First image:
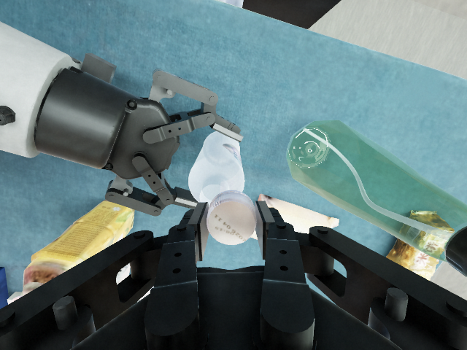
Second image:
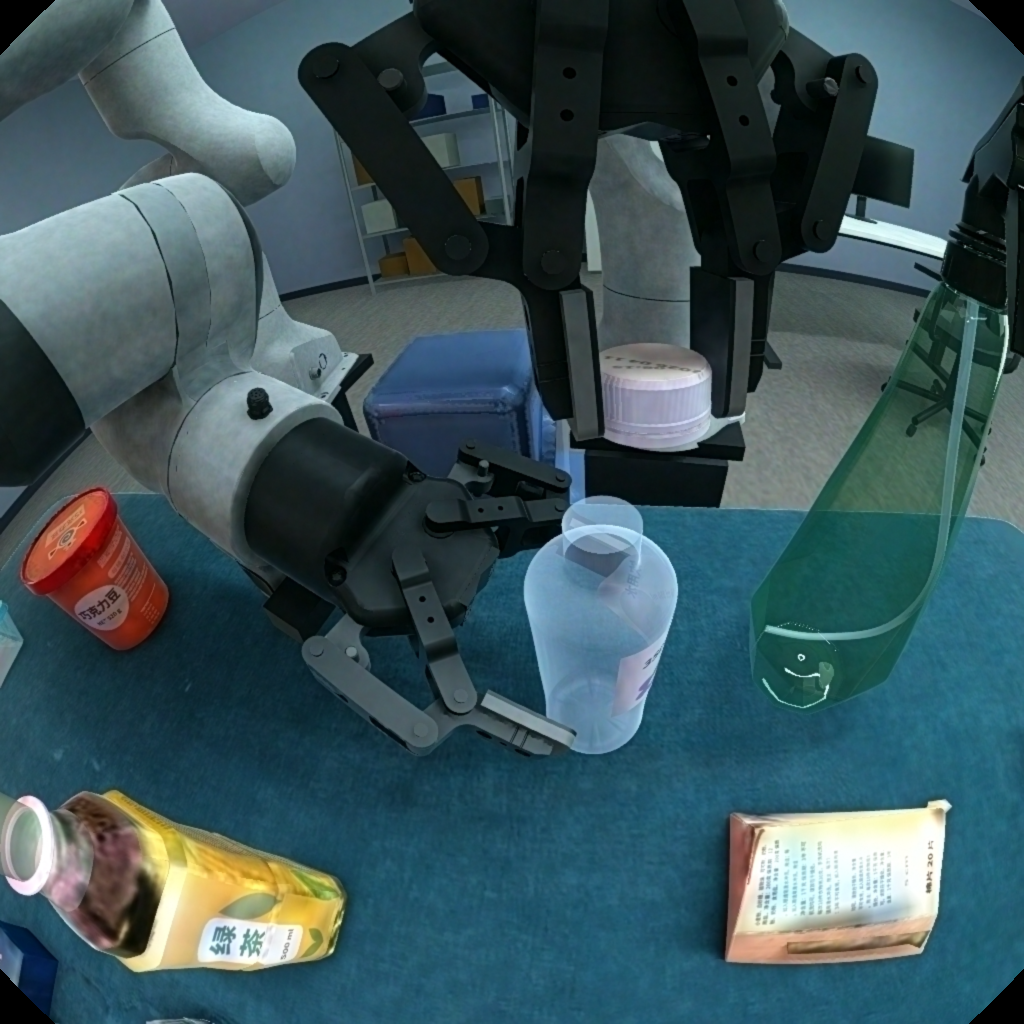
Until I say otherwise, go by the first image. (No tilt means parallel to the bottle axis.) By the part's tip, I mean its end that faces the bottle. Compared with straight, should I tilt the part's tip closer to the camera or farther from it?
Closer to the camera.
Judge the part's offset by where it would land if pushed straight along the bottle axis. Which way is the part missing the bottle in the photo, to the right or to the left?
It's missing it to the right.
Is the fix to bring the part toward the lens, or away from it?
Away from the lens, 5 mm.
